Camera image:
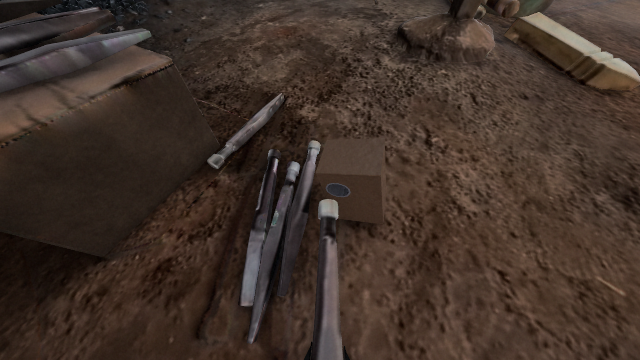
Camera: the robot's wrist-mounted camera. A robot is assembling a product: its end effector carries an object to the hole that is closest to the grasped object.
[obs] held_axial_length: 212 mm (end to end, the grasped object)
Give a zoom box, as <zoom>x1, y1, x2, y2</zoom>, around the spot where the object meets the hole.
<zoom>270, 160, 390, 280</zoom>
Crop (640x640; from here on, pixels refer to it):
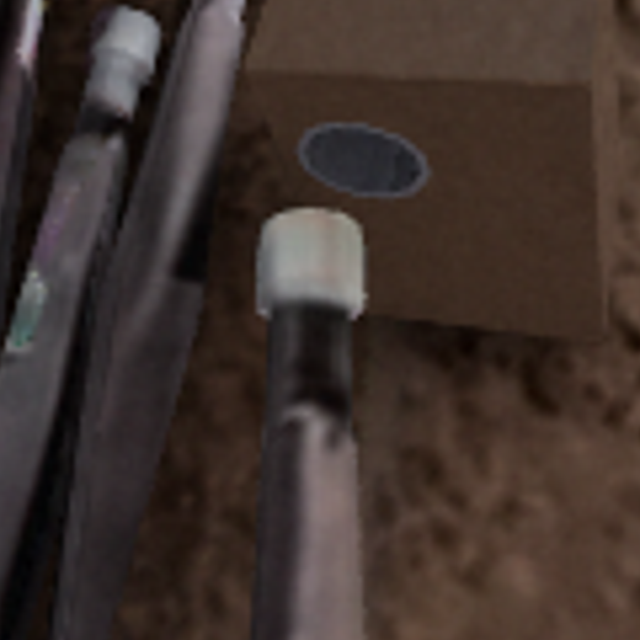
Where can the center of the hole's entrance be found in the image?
(361, 162)
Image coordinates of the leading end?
(311, 230)
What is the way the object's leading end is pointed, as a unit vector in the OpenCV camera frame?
[0.04, -0.76, 0.65]
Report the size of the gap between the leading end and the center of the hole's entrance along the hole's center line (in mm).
12.4 mm
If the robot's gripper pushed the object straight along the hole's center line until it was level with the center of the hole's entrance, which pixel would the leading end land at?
(325, 177)
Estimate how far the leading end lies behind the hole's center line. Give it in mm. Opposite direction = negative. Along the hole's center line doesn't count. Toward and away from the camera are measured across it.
9.3
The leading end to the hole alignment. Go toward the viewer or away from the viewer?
toward
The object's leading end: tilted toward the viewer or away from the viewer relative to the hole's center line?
away
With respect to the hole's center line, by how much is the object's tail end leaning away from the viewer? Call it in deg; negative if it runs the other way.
-7
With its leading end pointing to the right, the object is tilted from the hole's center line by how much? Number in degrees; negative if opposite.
-12
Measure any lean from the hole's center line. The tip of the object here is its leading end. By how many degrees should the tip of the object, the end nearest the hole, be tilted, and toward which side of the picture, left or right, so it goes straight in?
12° to the right
